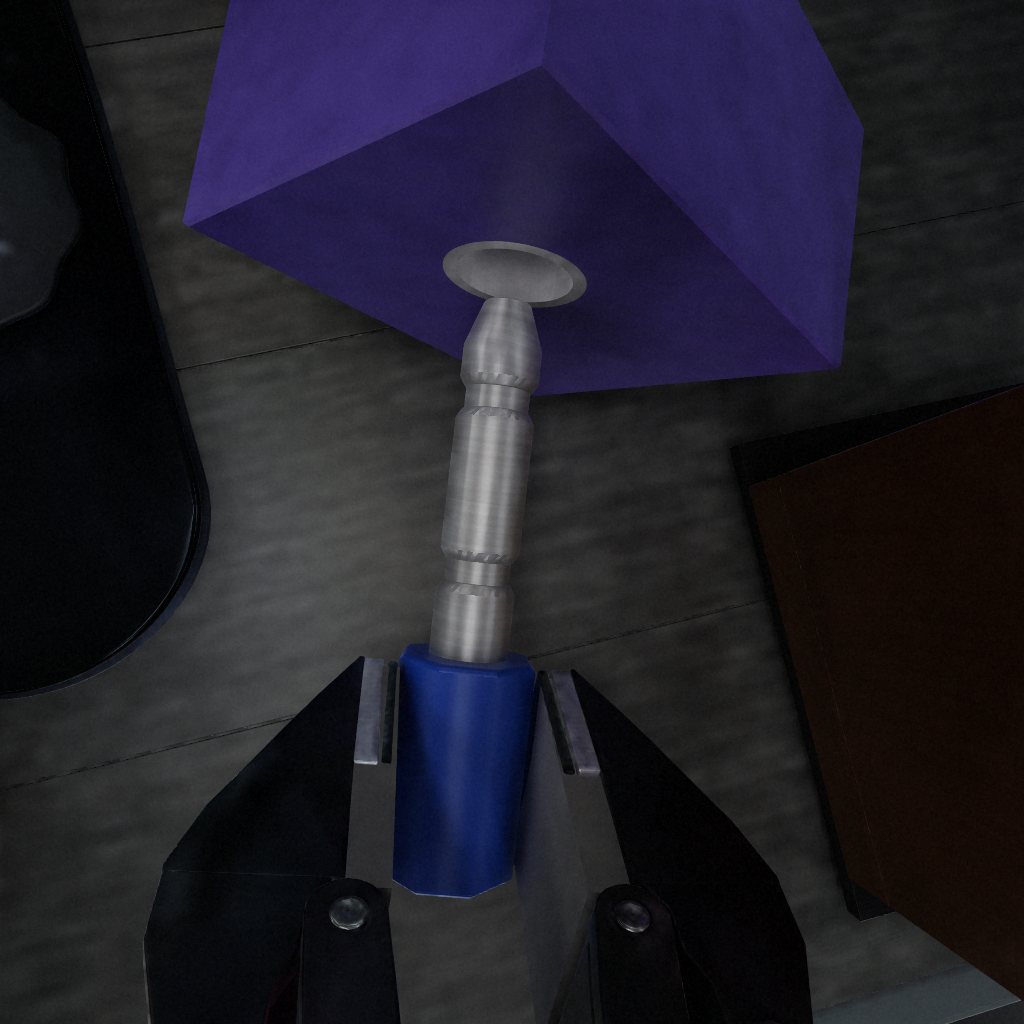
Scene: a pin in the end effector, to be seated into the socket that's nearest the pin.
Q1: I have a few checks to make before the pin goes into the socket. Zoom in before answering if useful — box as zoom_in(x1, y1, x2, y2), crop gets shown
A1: zoom_in(280, 240, 720, 680)
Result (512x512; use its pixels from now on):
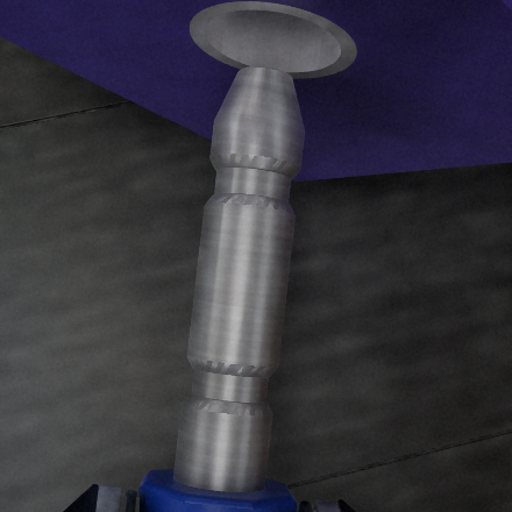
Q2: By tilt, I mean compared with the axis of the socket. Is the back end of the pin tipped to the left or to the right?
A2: right
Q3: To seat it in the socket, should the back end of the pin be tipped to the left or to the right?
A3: left
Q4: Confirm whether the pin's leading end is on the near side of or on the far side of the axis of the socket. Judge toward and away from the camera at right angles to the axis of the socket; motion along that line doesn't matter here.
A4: far side
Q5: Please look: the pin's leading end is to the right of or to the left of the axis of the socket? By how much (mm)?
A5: left, 0.3 mm
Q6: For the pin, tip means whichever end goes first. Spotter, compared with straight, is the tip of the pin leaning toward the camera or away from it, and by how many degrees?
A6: Toward the camera, 6°
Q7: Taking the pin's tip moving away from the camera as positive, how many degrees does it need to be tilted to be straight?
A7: 6°
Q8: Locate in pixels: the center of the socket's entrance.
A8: [272, 43]
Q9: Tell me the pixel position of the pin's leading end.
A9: [265, 73]
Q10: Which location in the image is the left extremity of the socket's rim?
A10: [205, 31]
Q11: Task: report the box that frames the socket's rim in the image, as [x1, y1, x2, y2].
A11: [205, 9, 340, 72]
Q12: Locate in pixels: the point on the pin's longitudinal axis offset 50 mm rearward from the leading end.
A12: [222, 453]
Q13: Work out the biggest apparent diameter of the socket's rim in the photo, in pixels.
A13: 137 px
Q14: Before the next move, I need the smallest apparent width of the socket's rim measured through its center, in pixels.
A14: 59 px
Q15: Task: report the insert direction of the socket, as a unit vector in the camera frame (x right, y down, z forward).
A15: [0.15, -0.98, 0.12]
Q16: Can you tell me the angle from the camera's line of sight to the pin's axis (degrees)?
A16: 74 degrees
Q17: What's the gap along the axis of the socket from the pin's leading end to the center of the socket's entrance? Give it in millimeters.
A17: 3.4 mm
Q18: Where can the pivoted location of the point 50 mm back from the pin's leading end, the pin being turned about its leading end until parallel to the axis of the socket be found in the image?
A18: [206, 456]
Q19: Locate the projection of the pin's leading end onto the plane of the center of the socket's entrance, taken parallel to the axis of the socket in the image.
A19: [269, 49]
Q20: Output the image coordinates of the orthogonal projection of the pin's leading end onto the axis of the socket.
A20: [269, 68]
